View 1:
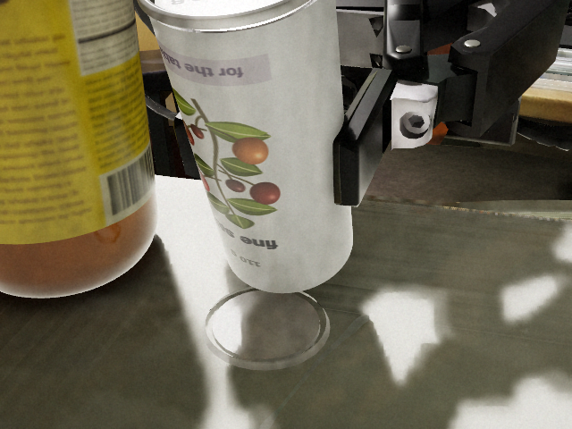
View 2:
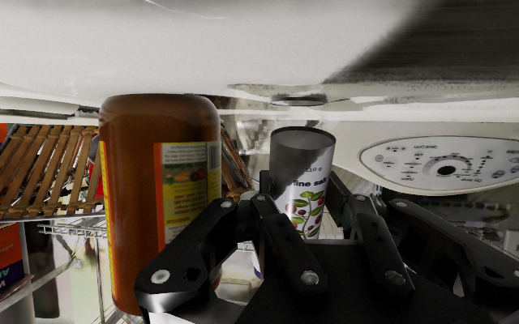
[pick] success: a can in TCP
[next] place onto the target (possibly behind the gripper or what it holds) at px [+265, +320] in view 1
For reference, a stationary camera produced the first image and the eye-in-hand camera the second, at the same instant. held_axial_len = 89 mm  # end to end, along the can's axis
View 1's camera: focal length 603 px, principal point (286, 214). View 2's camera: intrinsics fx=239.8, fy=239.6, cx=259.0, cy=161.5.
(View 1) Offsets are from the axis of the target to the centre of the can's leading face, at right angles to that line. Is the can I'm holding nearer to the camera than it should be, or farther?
It's farther than it should be.
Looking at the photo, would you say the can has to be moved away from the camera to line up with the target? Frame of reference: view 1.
No
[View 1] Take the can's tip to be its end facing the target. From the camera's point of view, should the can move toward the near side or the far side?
Toward the near side.
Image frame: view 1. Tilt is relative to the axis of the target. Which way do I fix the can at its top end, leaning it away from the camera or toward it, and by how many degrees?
Away from the camera, 17.8°
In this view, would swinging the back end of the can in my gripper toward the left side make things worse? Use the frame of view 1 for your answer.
Yes
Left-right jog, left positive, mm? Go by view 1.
7.7 mm
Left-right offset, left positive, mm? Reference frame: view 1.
-7.7 mm
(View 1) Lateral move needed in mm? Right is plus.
-7.7 mm
